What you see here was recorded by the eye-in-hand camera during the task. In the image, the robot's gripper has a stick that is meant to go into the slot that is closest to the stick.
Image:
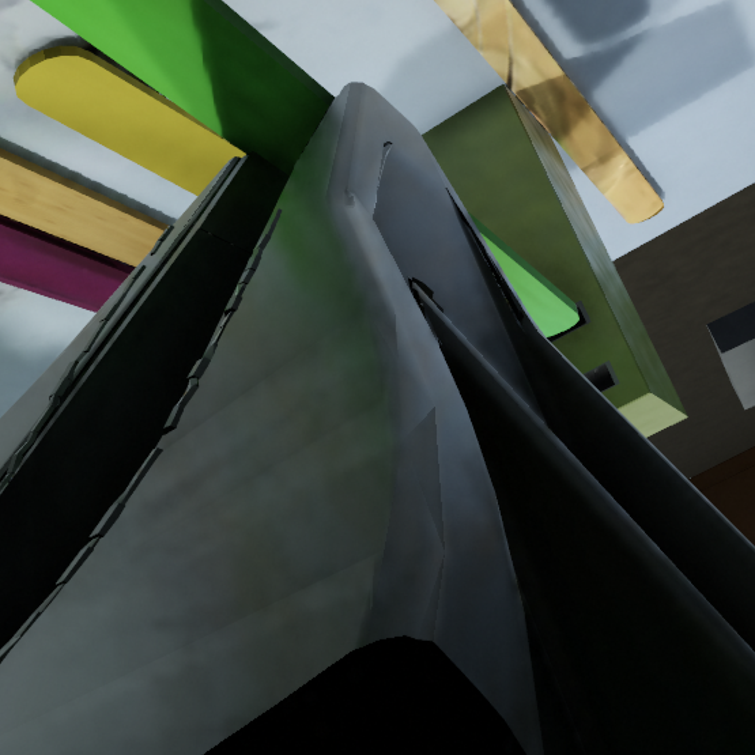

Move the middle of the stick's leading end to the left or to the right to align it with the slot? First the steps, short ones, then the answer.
Leading end at (551, 330), slot at (544, 333)
Gap along the axis ≈ 4.5 mm
Pushed straight in, it lands at (561, 336)
Its miss has a component of 16.8 px to the right
Scale that way ≈ 5.95 px/mm
Offset = 16.8 / 5.95 = 2.8 mm
Answer: Left

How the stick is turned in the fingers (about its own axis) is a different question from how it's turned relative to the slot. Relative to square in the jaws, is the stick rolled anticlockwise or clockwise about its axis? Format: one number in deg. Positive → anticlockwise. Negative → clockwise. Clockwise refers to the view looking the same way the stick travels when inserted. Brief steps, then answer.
Across its leading end, its midline runs from (525, 339) to (578, 321)
Square in the fingers, that would run from (526, 342) to (577, 317)
So it's rolled about 8° clockwise
Answer: -8

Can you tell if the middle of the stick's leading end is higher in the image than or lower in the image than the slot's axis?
Lower

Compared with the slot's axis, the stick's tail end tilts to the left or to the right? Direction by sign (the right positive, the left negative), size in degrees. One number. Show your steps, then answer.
Leading end at (551, 330)
50 mm back along its center line: (386, 200)
If it were straight, that would be at (393, 228)
The difference has a component of 7.8 px to the left
At about 7.95 px/mm, that's 7.8 / 7.95 = 1.0 mm
Its tail end leans asin(1.0 / 50) = 1° that way, so its leading end points to the right
Answer: -1

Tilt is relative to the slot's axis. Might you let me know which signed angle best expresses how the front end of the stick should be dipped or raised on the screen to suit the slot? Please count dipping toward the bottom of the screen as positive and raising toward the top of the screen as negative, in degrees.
-4°

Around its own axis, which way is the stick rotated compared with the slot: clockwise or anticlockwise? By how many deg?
Clockwise, 10 deg

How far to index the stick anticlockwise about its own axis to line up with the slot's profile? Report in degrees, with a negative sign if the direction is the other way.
10
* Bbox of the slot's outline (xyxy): [504, 303, 586, 362]
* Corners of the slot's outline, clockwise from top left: (504, 343), (577, 303), (586, 322), (512, 362)
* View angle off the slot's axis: 25 deg
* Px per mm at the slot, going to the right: 5.9
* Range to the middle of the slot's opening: 15.9 cm
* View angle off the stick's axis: 28 deg
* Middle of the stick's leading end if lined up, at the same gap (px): (534, 326)
